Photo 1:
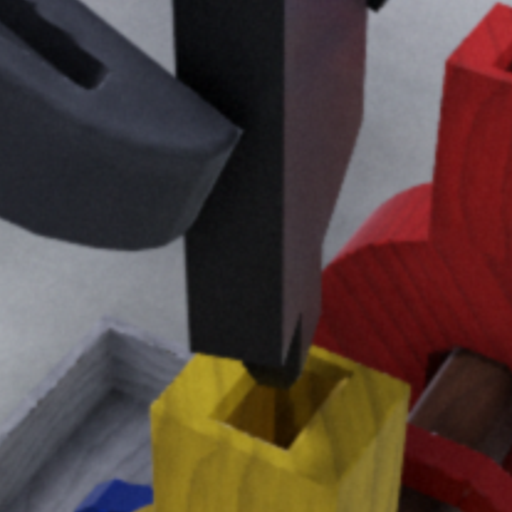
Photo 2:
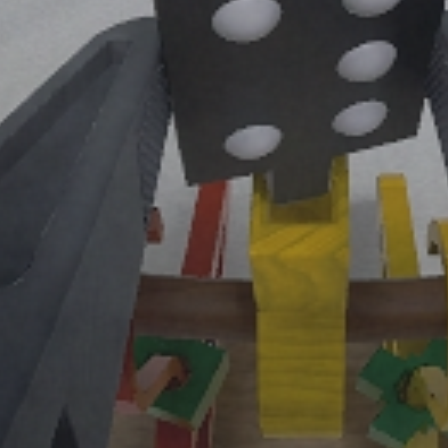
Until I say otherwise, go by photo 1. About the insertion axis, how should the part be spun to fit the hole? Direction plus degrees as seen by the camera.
CW 16°

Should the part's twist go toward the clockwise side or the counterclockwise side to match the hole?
clockwise

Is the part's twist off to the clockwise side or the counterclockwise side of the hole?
counterclockwise

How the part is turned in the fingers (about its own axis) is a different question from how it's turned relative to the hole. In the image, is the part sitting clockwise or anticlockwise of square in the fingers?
anticlockwise

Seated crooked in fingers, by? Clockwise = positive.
-15°
